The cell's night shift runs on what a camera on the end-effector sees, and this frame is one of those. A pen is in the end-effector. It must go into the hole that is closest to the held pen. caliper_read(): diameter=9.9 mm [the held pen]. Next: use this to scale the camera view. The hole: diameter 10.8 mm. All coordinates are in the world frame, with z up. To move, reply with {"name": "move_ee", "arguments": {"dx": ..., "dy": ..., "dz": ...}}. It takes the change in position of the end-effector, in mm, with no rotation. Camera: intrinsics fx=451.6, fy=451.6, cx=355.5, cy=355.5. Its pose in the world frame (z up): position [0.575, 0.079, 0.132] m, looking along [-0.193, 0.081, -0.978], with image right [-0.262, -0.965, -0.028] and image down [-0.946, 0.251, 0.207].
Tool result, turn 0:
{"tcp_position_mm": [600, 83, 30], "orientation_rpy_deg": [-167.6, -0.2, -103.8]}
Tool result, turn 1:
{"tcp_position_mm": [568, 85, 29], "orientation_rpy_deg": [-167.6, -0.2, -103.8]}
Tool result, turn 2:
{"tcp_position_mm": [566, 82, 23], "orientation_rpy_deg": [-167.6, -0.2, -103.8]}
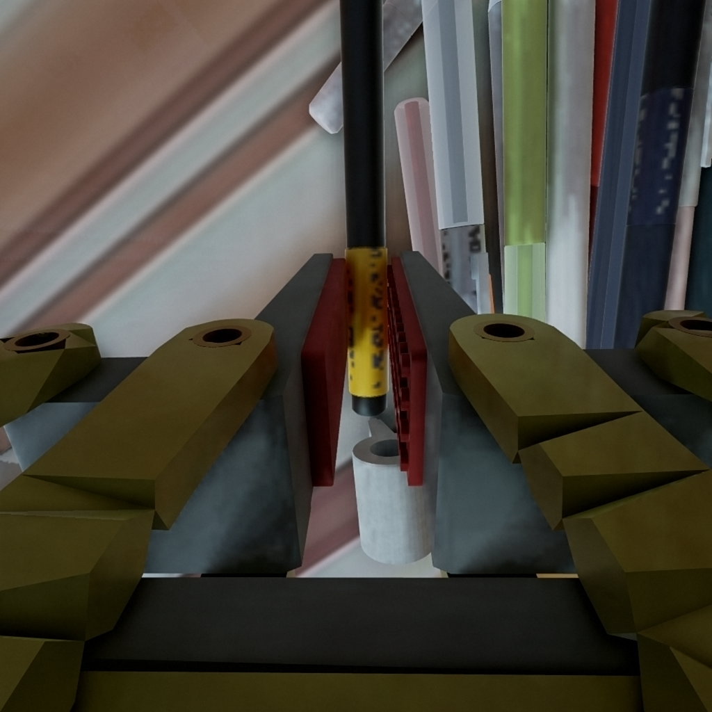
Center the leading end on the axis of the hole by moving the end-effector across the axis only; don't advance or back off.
{"name": "move_ee", "arguments": {"dx": -1, "dy": -5, "dz": 1}}

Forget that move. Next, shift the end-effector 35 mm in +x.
{"name": "move_ee", "arguments": {"dx": 35, "dy": 0, "dz": 0}}

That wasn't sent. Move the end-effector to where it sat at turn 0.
{"name": "move_ee", "arguments": {"dx": 34, "dy": 1, "dz": 7}}
